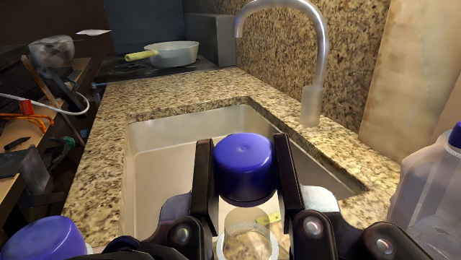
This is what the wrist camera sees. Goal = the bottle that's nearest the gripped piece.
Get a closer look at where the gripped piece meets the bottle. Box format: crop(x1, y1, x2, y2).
crop(160, 110, 310, 260)
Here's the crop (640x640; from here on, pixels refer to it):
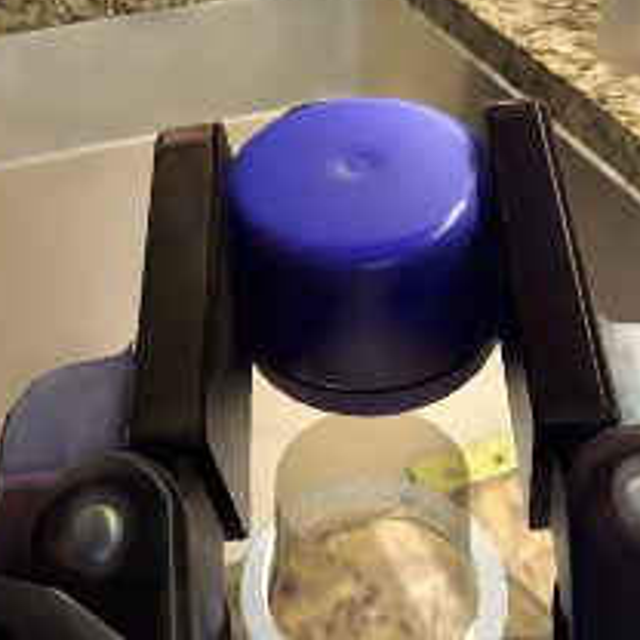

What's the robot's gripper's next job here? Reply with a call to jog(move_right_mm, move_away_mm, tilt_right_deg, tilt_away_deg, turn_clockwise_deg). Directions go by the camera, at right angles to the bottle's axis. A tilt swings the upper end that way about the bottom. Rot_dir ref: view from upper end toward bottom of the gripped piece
jog(-0.1, -5.7, 4, 6, 0)
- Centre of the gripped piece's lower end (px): [371, 316]
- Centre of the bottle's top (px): [372, 476]
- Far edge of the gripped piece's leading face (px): [369, 230]
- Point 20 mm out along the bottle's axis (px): [370, 344]
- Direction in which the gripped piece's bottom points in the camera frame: [0.10, 0.84, 0.54]

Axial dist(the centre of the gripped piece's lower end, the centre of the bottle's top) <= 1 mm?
No
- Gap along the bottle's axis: 19.1 mm
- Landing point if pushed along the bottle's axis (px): [372, 440]
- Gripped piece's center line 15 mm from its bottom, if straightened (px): [369, 205]
